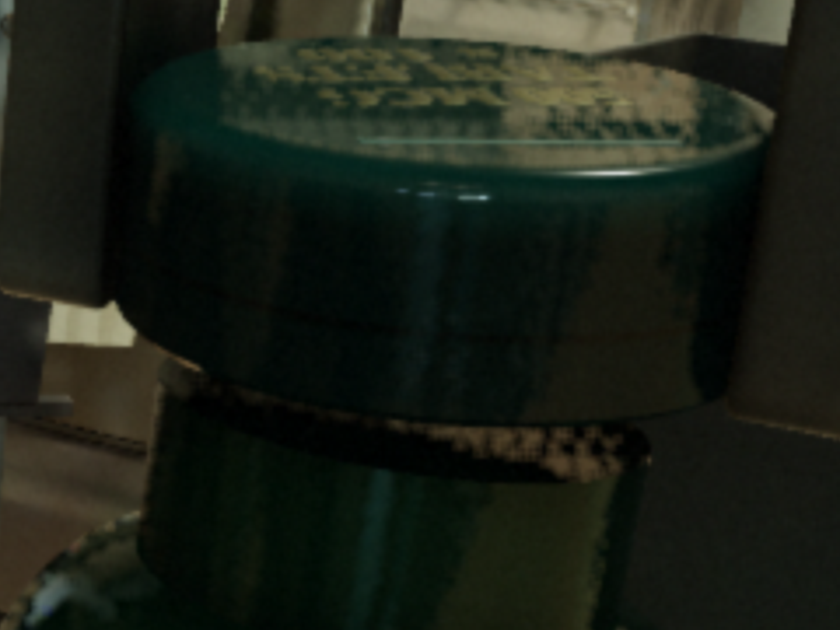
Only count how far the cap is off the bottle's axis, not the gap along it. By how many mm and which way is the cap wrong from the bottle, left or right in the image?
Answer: 1.0 mm right
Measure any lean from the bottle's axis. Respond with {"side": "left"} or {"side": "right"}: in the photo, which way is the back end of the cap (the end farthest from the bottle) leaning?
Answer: {"side": "left"}
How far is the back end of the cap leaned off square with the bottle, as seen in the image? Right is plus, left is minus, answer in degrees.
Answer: -4°
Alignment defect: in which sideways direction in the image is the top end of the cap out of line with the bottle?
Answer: Left
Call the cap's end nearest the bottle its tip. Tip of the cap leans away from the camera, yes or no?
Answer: Yes
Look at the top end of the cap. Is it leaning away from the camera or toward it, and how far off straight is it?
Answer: Toward the camera, 5 degrees
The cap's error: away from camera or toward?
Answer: Away from the camera.
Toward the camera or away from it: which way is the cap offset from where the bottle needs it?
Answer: Away
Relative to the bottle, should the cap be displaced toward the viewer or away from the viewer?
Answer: Toward the viewer
